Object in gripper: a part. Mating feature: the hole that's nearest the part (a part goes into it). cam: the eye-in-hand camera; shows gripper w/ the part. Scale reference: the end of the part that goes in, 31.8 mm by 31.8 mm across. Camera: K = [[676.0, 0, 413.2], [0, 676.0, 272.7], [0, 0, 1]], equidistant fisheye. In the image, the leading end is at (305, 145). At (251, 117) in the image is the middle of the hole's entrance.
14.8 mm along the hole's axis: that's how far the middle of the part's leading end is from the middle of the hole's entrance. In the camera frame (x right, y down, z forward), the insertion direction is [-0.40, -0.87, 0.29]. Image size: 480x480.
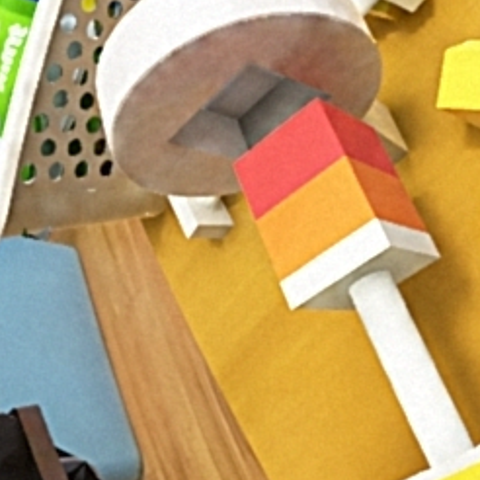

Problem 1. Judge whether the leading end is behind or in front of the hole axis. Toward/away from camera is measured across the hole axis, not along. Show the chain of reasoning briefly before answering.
Leading end at (305, 145), hole at (251, 117)
Gap along the axis ≈ 14.8 mm
Pushed straight in, it lands at (289, 106)
Its miss has a component of 4.3 px away from the viewer
Scale that way ≈ 1.85 px/mm
Offset = 4.3 / 1.85 = 2.3 mm
=> Behind
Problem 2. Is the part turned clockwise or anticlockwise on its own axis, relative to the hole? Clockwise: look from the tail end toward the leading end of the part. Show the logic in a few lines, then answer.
Across its leading end, its midline runs from (266, 174) to (347, 113)
Matched to the hole, that would run from (269, 175) to (344, 112)
So it's rolled about 5° clockwise
=> Clockwise
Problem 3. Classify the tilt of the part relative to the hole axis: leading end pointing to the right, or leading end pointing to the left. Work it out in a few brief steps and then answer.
Leading end at (305, 145)
50 mm back along its center line: (375, 294)
If it were straight, that would be at (369, 295)
The difference has a component of 5.4 px to the right
At about 3.74 px/mm, that's 5.4 / 3.74 = 1.4 mm
Its tail end leans asin(1.4 / 50) = 2° that way, so its leading end points to the left
=> Left
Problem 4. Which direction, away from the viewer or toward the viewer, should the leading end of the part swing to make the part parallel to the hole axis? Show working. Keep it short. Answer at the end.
If it were straight, the part would be seen about 59° from end-on
It's seen about 61° from end-on
Its tail end leans 61 - 59 = 2° away from the viewer, so its leading end points toward the viewer
=> Away
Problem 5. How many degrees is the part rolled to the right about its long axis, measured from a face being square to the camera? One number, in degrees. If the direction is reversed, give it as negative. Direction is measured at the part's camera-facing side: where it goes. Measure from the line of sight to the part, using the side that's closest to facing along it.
-24
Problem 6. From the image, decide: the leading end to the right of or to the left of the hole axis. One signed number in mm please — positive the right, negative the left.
12.1
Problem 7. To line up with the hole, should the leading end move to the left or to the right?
Left
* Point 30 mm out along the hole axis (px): (282, 200)
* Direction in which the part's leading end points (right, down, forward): [-0.43, -0.87, 0.26]
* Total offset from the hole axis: 12.4 mm
